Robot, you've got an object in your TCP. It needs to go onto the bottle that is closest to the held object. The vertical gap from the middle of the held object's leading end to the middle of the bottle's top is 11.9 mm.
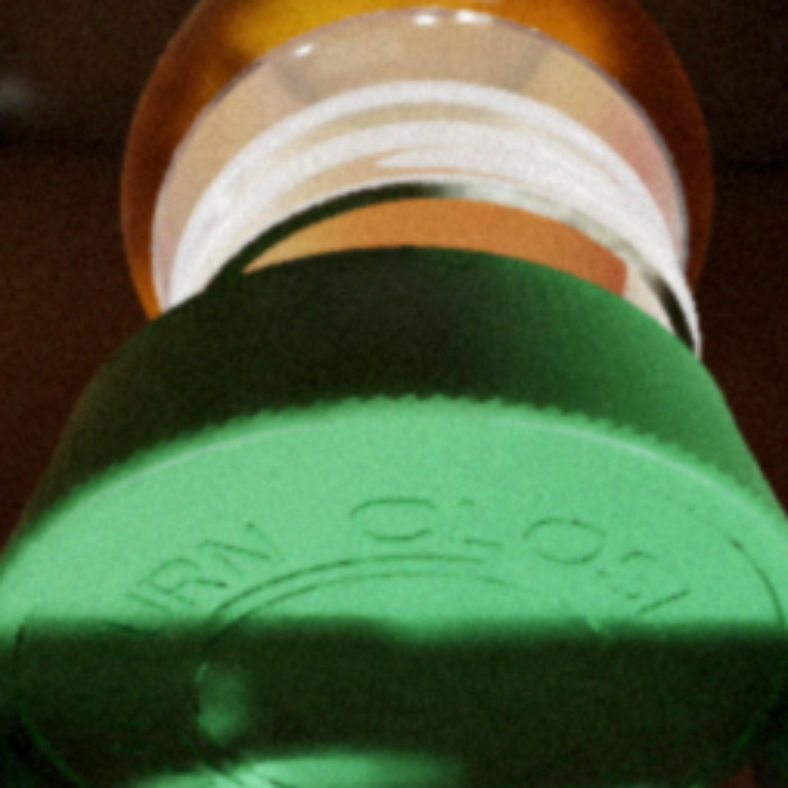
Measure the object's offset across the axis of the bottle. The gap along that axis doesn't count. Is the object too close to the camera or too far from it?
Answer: Too far

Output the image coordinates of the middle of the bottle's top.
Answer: (437, 422)

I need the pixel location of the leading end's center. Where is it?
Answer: (404, 525)

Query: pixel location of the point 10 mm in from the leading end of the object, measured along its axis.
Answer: (406, 612)

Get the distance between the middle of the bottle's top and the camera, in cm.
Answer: 9.6 cm

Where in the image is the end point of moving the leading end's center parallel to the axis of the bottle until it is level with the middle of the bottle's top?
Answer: (402, 441)

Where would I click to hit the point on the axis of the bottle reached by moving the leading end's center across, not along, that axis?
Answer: (443, 505)

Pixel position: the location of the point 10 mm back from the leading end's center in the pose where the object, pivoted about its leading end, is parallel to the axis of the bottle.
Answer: (407, 611)
